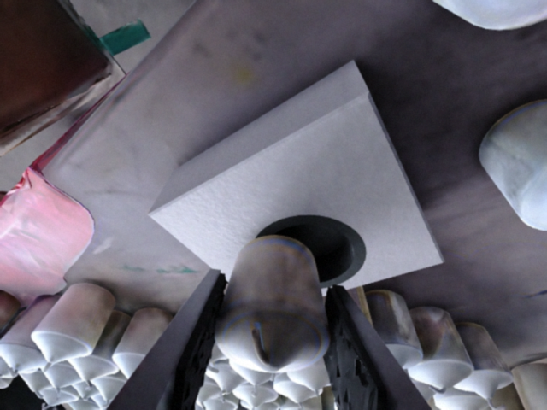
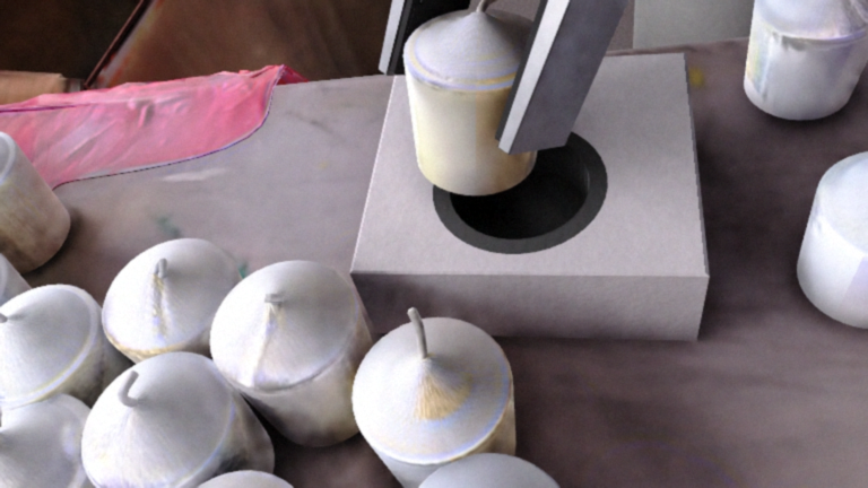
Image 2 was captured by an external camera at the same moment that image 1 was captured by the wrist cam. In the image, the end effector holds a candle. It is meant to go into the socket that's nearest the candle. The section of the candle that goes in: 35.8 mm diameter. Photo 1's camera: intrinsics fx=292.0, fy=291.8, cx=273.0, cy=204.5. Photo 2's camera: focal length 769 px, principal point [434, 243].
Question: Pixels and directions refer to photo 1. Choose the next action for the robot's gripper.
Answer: Swing the candle's rear end 9° farther from the camera, pivoting on its leading end. Move the candle 13.8 mm right. Then guide it straight in.

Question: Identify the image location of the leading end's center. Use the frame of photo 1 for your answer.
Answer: [275, 263]

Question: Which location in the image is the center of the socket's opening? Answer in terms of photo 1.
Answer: [307, 256]

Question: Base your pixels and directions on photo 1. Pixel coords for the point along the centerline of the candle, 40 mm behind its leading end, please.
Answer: [270, 350]

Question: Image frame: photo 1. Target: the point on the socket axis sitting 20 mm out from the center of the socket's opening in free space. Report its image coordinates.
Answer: [308, 297]

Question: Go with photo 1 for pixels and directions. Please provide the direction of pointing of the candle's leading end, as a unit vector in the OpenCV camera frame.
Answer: [0.05, -0.53, 0.85]

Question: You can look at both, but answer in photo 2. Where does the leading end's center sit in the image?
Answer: [476, 159]

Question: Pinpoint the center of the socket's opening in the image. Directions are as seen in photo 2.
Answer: [518, 183]

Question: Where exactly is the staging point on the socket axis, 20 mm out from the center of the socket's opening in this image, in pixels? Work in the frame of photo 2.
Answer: [512, 134]

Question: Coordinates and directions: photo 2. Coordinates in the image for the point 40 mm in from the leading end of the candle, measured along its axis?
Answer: [474, 39]

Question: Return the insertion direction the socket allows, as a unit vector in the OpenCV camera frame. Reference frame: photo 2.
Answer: [0.17, 0.60, 0.79]

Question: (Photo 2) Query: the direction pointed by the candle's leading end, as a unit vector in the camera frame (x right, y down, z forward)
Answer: [0.05, 0.68, 0.73]

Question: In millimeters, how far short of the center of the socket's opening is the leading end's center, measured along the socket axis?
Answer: 3.6 mm

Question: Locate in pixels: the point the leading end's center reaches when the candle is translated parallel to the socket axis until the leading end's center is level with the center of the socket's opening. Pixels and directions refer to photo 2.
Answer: [477, 167]

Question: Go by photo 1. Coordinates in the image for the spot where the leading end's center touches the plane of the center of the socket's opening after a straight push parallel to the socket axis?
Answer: [276, 257]

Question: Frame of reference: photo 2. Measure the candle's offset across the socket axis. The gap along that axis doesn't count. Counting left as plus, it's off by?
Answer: 10.8 mm

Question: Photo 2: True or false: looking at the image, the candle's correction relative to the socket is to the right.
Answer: True
